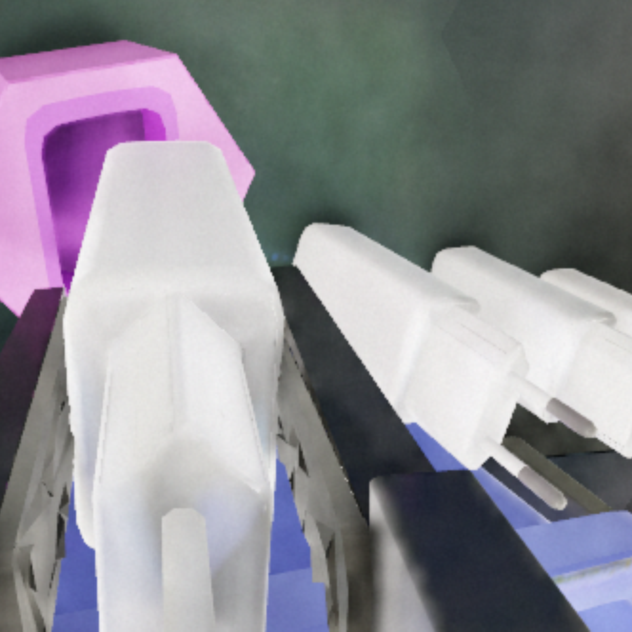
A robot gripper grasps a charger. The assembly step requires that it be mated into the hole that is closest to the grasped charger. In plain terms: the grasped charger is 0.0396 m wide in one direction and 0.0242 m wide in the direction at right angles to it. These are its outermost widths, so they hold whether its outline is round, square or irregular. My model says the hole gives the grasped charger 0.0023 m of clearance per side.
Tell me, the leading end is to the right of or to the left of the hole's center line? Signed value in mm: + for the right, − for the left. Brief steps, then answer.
Leading end at (164, 230), hole at (114, 207)
Gap along the axis ≈ 15.7 mm
Pushed straight in, it lands at (139, 204)
Its miss has a component of 25.1 px to the right
Scale that way ≈ 4.14 px/mm
Offset = 25.1 / 4.14 = 6.1 mm
Final answer: 6.1

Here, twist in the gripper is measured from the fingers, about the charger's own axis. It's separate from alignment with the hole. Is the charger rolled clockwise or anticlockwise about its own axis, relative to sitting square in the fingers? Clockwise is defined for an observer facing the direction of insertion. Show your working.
Across its leading end, its midline runs from (106, 231) to (222, 230)
Square in the fingers, that would run from (106, 236) to (222, 225)
So it's rolled about 5° clockwise
Final answer: clockwise

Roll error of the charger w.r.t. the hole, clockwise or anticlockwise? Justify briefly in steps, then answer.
Across its leading end, its midline runs from (106, 231) to (222, 230)
Matched to the hole, that would run from (106, 236) to (222, 225)
So it's rolled about 5° clockwise
Final answer: clockwise
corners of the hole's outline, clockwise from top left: (36, 127), (163, 103), (179, 274), (66, 308)
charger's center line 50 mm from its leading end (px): (173, 404)
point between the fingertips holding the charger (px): (169, 329)
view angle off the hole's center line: 28 degrees
